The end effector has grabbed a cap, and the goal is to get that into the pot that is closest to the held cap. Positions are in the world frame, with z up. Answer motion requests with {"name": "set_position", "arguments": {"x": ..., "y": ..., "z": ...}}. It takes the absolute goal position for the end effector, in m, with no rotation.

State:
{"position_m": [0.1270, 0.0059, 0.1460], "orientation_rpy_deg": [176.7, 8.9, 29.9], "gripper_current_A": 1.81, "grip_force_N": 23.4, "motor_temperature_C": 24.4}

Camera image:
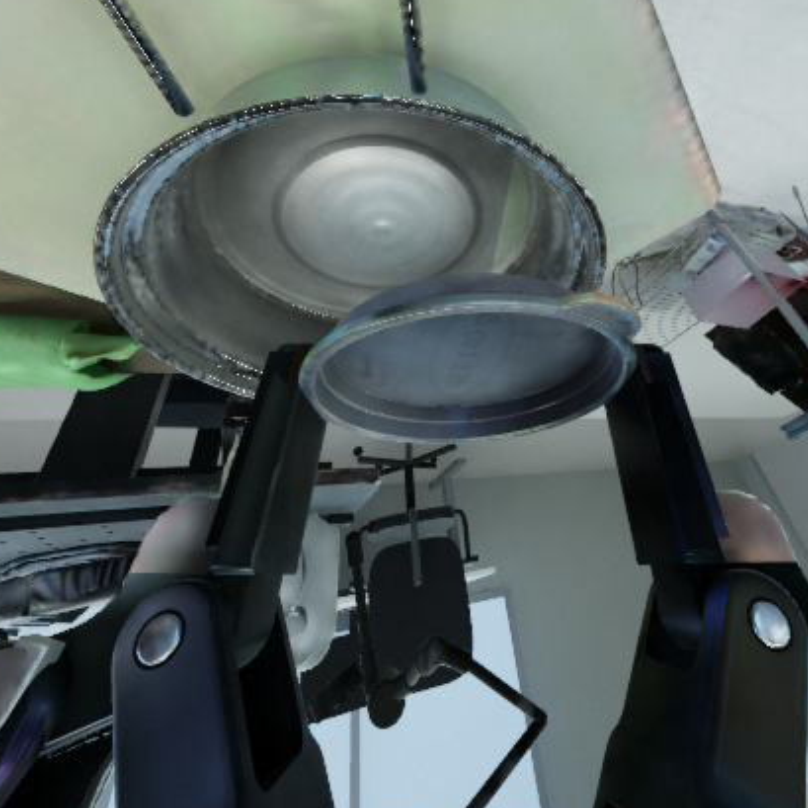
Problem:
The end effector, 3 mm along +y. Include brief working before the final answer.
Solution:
Now at [0.1270, 0.0059, 0.1460]
Move by [0.0000, 0.0030, 0.0000]
x: 0.1270 + 0.0000 = 0.1270
y: 0.0059 + 0.0030 = 0.0089
z: 0.1460 + 0.0000 = 0.1460
Answer: {"name": "set_position", "arguments": {"x": 0.1270, "y": 0.0089, "z": 0.1460}}

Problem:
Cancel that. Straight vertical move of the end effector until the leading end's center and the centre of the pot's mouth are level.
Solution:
{"name": "set_position", "arguments": {"x": 0.1270, "y": 0.0059, "z": 0.1355}}

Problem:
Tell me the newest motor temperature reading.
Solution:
24.4 C
